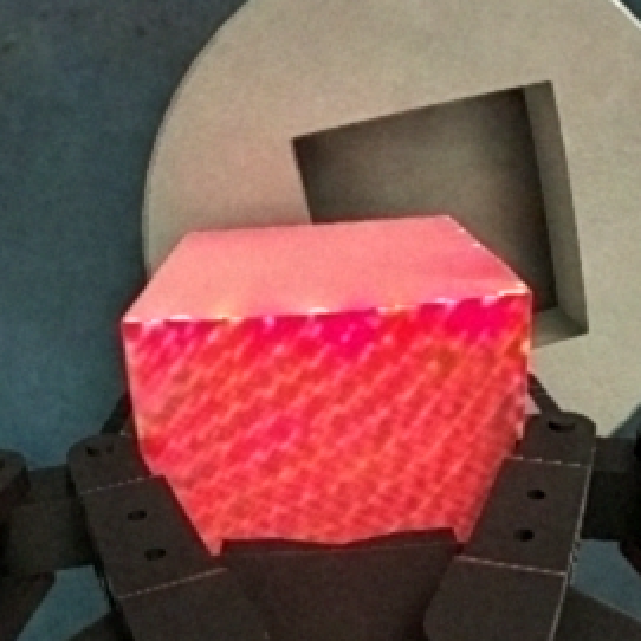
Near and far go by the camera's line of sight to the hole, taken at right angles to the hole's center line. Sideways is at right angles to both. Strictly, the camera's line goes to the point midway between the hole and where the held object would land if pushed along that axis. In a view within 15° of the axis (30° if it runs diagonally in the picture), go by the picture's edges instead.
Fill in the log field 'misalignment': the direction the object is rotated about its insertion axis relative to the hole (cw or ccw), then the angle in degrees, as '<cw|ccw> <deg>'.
cw 10.0

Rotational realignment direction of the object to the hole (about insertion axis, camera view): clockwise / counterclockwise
counterclockwise

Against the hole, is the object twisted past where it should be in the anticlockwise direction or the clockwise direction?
clockwise

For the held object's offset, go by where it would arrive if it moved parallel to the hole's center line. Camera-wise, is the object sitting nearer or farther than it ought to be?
farther

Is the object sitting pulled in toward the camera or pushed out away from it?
Pushed out away from the camera, 14.2 mm.

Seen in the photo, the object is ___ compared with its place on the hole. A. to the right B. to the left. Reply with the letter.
B

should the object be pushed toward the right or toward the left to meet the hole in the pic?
toward the right
